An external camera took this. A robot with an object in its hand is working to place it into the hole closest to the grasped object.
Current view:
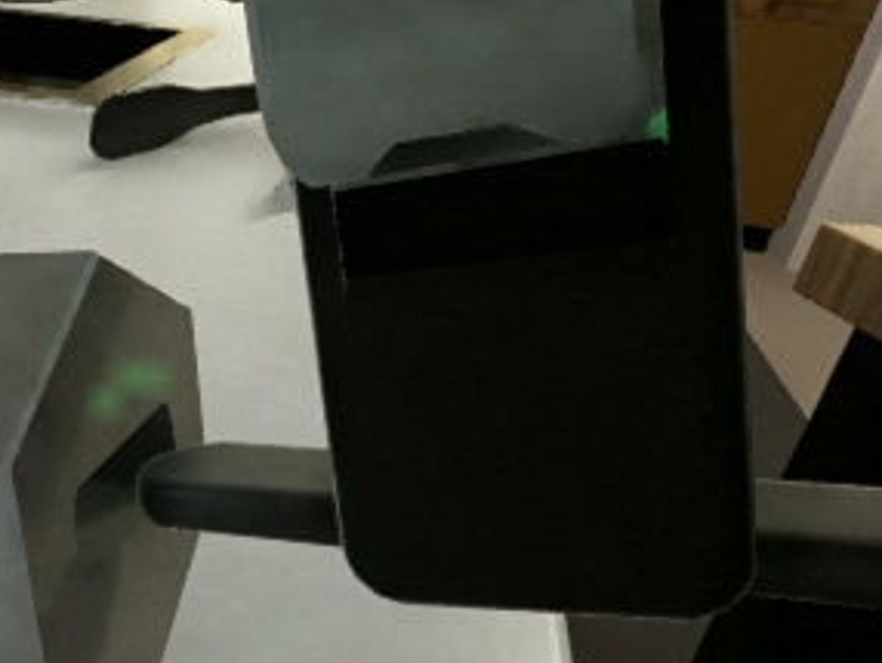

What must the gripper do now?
Twist the object 11.2 deg anticlockwise, as seen from its back end. Move the object 2.0 mm further from the camera. Then push it straight in.
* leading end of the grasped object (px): (145, 477)
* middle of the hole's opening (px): (130, 486)
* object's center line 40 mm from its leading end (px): (726, 529)
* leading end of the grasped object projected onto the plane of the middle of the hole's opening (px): (121, 474)
